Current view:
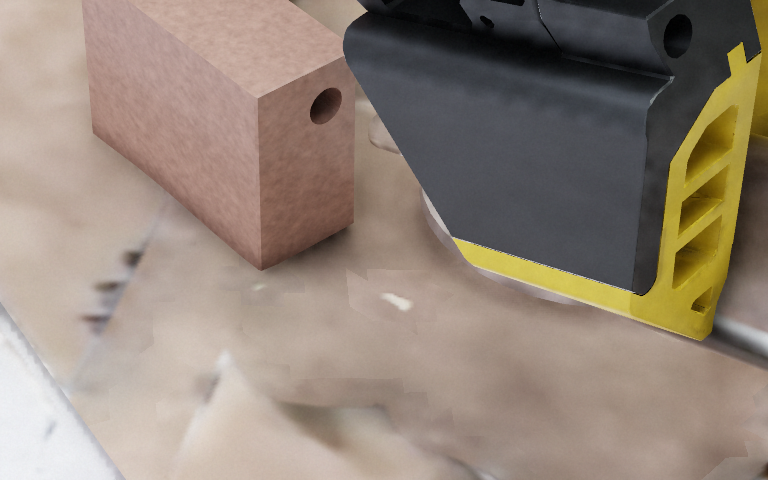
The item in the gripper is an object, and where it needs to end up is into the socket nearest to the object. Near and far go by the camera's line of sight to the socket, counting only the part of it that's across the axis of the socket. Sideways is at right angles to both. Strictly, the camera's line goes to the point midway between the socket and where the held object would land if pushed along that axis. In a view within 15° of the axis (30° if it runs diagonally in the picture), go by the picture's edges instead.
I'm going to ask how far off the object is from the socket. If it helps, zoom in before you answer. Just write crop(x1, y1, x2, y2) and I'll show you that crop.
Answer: crop(260, 30, 400, 170)
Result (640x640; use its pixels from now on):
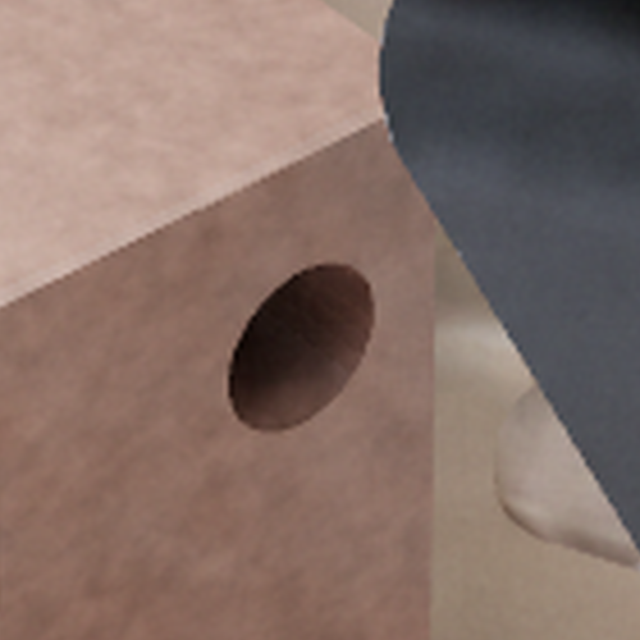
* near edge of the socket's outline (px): [253, 312]
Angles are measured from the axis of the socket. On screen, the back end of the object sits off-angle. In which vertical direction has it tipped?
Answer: Up
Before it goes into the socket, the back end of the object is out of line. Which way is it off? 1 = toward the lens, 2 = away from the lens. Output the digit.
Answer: 1
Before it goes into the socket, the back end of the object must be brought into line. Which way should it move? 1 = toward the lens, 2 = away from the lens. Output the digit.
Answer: 2
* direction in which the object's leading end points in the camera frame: [-0.70, -0.26, 0.66]
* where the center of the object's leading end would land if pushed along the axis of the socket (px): [437, 370]
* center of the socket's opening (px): [301, 347]
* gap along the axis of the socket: 0.71 cm
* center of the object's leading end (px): [550, 453]
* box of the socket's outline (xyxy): [228, 263, 374, 432]
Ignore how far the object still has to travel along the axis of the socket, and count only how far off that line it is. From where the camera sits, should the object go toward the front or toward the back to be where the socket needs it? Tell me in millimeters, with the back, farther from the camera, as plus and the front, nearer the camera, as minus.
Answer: -8.2 mm
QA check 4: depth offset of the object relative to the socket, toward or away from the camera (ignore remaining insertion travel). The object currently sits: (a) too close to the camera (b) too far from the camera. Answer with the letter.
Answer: b
